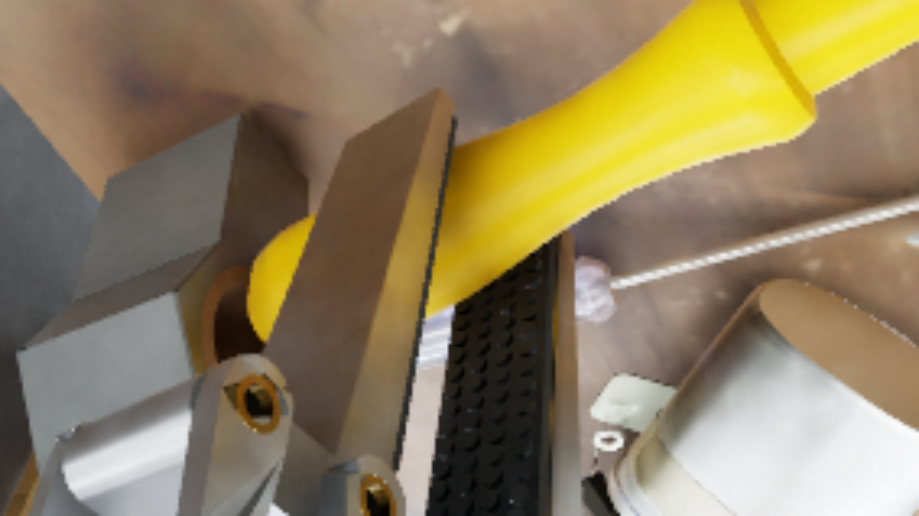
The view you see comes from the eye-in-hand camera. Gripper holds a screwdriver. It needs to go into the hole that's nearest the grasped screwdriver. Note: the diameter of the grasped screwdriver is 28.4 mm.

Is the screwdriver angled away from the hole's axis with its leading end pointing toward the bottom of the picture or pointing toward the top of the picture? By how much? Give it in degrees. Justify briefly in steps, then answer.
Leading end at (272, 317)
50 mm back along its center line: (470, 209)
If it were straight, that would be at (496, 239)
The difference has a component of 35.9 px toward the top of the picture
At about 5.6 px/mm, that's 35.9 / 5.6 = 6.4 mm
Its back end leans asin(6.4 / 50) = 7° that way, so its leading end points toward the bottom of the picture
Final answer: 7° down
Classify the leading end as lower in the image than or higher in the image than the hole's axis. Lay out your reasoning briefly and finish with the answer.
Leading end at (272, 317), hole at (263, 359)
Gap along the axis ≈ 1.3 mm
Pushed straight in, it lands at (266, 319)
Its miss has a component of 36.7 px toward the top of the picture
Scale that way ≈ 4.9 px/mm
Offset = 36.7 / 4.9 = 7.5 mm
Final answer: Higher
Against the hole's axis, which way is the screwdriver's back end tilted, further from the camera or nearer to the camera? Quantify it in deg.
7° nearer
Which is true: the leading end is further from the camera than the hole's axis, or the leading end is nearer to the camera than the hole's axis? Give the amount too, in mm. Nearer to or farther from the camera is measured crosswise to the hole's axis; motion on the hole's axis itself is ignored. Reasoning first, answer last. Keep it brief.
Leading end at (272, 317), hole at (263, 359)
Gap along the axis ≈ 1.3 mm
Pushed straight in, it lands at (266, 319)
Its miss has a component of 15.6 px further from the camera
Scale that way ≈ 2.54 px/mm
Offset = 15.6 / 2.54 = 6.1 mm
Final answer: 6.1 mm further
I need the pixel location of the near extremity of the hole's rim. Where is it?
(220, 375)
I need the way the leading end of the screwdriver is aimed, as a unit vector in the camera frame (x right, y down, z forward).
[-0.69, 0.44, 0.58]
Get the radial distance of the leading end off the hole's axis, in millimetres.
9.7
